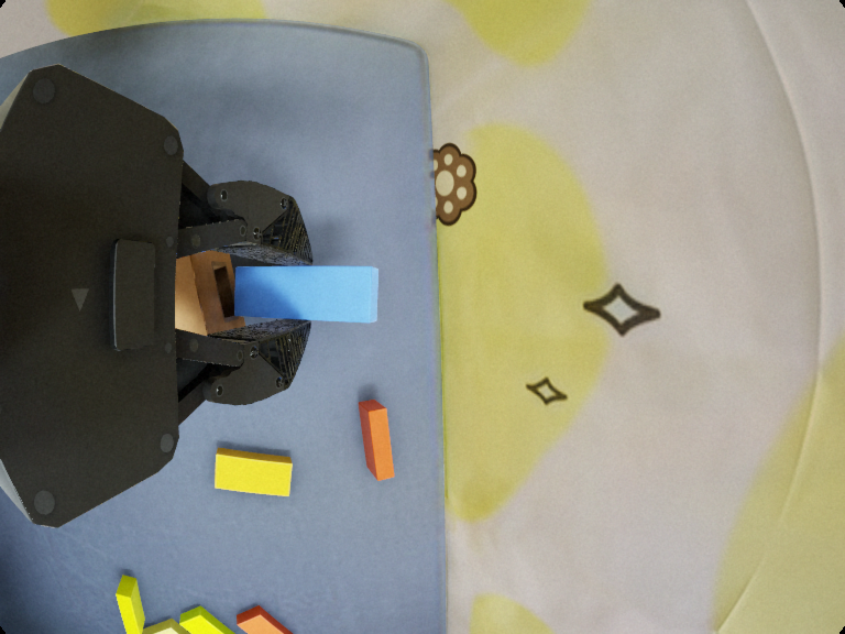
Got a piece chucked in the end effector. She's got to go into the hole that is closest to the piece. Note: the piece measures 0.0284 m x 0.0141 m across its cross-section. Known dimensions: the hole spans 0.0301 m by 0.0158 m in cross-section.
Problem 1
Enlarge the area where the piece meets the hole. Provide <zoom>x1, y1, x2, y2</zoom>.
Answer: <zoom>170, 160, 430, 420</zoom>
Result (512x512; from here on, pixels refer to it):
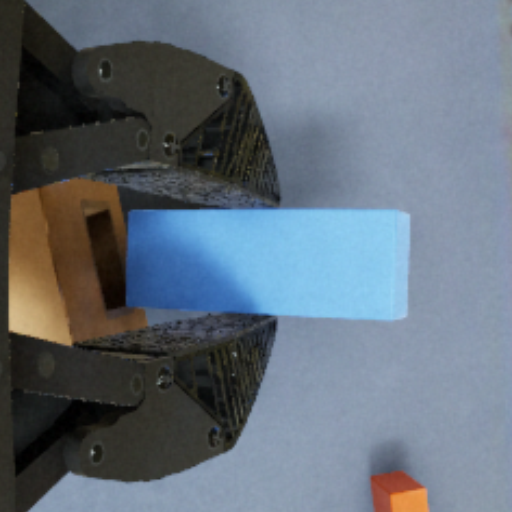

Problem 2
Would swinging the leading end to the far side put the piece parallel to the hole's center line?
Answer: no

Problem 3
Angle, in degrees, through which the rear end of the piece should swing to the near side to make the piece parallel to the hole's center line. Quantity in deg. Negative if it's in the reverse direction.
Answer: -12

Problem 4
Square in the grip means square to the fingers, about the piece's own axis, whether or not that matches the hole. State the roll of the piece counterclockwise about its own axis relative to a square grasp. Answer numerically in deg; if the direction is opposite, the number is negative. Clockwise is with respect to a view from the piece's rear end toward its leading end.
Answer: -1

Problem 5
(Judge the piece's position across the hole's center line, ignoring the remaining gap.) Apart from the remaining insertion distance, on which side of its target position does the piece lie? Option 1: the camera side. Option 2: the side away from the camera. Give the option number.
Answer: 2

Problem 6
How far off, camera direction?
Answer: 9 mm too far from the camera.

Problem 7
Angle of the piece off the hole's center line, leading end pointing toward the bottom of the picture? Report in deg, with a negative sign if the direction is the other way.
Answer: -13

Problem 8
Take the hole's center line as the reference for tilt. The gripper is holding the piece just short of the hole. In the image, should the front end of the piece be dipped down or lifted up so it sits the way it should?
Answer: down

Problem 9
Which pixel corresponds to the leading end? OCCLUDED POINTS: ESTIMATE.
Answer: (139, 259)

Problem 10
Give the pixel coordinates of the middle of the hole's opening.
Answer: (107, 258)

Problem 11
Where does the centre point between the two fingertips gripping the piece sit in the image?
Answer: (264, 261)

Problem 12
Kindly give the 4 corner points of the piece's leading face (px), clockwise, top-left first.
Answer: (127, 210), (154, 213), (151, 305), (124, 307)

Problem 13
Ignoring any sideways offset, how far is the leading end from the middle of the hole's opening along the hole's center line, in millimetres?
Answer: 6 mm

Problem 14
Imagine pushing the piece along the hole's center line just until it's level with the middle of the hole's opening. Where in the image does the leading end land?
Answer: (122, 264)

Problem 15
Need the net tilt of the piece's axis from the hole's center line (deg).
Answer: 18

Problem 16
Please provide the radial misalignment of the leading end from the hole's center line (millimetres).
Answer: 9
